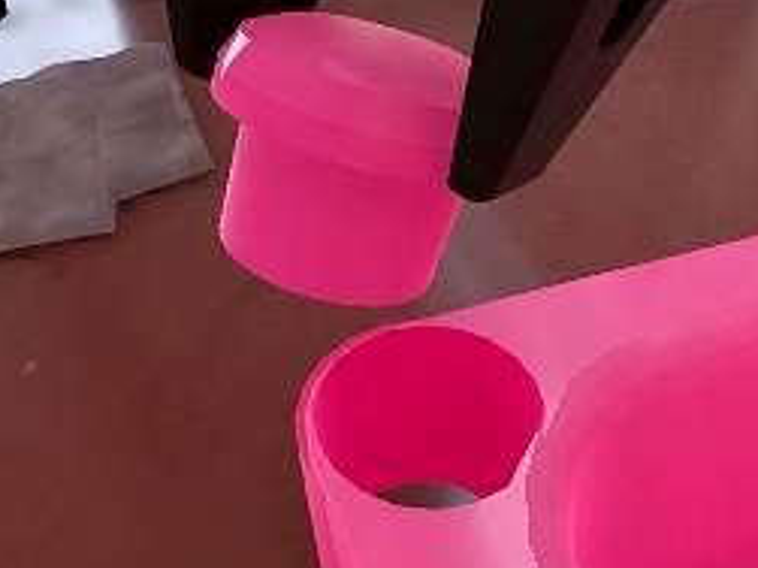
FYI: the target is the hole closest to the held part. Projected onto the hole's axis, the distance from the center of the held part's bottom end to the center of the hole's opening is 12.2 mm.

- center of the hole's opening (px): (429, 409)
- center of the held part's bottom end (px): (326, 248)
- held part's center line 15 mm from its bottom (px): (367, 109)
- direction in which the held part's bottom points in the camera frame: [-0.32, 0.82, 0.47]
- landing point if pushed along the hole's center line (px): (333, 332)
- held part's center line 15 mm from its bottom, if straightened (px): (317, 120)

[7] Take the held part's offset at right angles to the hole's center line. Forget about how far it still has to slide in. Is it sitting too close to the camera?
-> No

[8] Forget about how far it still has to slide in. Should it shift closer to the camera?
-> Yes

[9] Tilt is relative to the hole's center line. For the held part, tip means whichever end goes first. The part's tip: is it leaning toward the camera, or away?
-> toward

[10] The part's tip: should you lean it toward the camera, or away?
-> away

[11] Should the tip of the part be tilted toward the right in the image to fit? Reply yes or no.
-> yes
